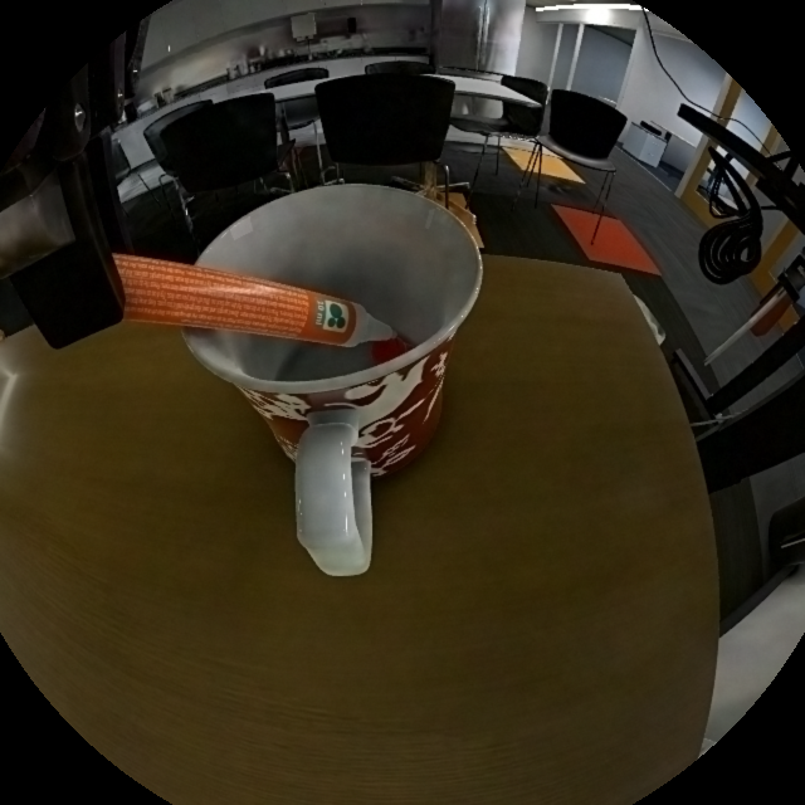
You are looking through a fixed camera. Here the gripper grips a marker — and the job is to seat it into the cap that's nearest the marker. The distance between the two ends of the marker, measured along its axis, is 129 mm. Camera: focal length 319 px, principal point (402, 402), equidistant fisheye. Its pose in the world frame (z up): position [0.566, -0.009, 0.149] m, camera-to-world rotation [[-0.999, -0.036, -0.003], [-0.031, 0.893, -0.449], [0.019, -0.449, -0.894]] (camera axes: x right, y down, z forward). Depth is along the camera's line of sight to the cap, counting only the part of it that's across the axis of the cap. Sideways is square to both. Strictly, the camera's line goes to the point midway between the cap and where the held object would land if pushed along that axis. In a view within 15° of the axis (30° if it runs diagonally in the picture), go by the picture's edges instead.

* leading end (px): (394, 334)
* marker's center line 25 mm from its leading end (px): (351, 325)
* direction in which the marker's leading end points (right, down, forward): [0.62, -0.01, 0.78]
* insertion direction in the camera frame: [0.55, 0.06, 0.84]
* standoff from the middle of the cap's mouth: 3 mm
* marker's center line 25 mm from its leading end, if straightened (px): (356, 319)
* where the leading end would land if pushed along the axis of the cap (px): (398, 336)
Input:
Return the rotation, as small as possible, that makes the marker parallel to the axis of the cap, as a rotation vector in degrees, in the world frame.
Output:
[3, -6, 0]
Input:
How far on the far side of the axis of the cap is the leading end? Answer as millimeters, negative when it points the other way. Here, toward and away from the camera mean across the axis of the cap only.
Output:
-5
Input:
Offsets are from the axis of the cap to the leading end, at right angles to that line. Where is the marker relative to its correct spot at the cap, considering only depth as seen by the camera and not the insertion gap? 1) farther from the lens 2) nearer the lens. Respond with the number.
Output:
2
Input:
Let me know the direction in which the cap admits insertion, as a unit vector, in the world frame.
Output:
[-0.55, -0.34, -0.76]
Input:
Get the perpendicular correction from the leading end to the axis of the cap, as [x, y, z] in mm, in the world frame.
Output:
[6.1, 3.0, -5.8]
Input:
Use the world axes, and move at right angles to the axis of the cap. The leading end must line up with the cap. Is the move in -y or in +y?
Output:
+y
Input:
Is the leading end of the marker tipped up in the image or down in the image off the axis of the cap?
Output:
up
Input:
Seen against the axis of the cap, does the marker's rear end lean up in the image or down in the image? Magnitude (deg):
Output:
5 deg down
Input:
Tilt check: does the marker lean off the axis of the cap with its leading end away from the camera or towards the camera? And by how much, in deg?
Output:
4 deg towards
